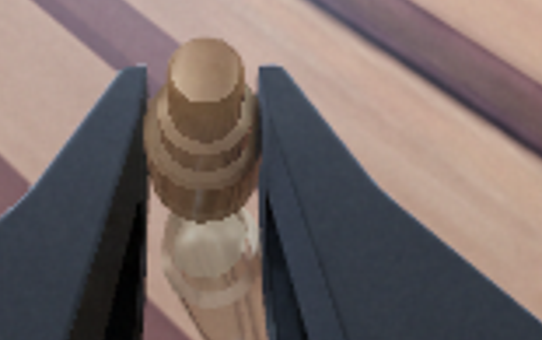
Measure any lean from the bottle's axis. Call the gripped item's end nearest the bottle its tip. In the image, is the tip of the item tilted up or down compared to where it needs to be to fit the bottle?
down

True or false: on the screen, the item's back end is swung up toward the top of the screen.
True

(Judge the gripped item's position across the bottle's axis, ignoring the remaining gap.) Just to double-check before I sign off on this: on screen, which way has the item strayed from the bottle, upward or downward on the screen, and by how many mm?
Upward, 6.7 mm

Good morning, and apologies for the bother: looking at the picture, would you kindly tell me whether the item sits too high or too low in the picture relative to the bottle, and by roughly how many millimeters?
Too high, by 6.7 mm

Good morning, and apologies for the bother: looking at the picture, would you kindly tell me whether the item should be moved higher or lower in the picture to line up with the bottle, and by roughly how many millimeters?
Lower, by 6.7 mm

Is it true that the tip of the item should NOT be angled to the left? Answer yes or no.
yes

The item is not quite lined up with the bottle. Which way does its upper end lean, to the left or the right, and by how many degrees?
To the right, 5°

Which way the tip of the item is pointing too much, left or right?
It points too much to the left.
